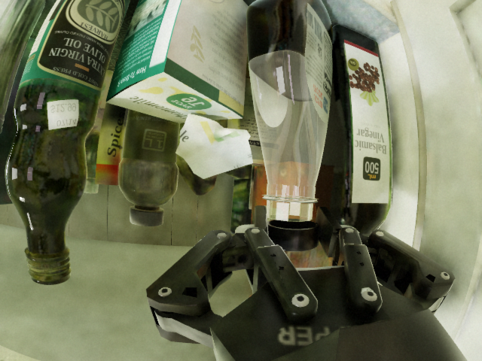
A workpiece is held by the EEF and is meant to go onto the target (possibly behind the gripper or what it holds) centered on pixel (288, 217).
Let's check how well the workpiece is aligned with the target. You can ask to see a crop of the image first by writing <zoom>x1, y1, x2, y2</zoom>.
<zoom>240, 180, 340, 280</zoom>
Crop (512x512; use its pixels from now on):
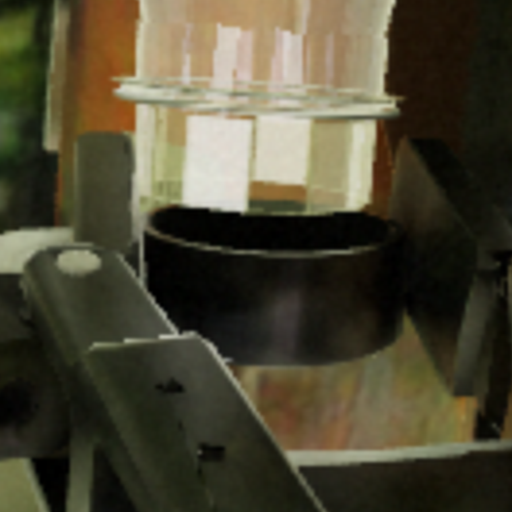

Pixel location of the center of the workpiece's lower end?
[271, 221]

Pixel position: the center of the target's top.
[249, 195]

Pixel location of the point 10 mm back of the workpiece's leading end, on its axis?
[267, 290]

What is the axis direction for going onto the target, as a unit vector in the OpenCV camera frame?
[0.07, -1.00, 0.01]

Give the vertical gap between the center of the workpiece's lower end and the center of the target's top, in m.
0.0035

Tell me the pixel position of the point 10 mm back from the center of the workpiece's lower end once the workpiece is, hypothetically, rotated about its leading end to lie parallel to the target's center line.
[264, 290]

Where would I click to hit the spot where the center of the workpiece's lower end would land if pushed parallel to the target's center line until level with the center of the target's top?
[273, 197]

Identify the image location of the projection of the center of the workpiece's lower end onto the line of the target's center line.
[247, 220]

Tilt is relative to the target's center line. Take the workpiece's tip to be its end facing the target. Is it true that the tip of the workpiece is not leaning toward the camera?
No

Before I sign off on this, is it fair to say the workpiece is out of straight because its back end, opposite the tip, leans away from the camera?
Yes

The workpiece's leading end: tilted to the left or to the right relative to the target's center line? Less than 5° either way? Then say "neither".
neither

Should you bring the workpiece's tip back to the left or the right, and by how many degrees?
The right, 3°

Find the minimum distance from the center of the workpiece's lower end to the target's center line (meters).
0.0034
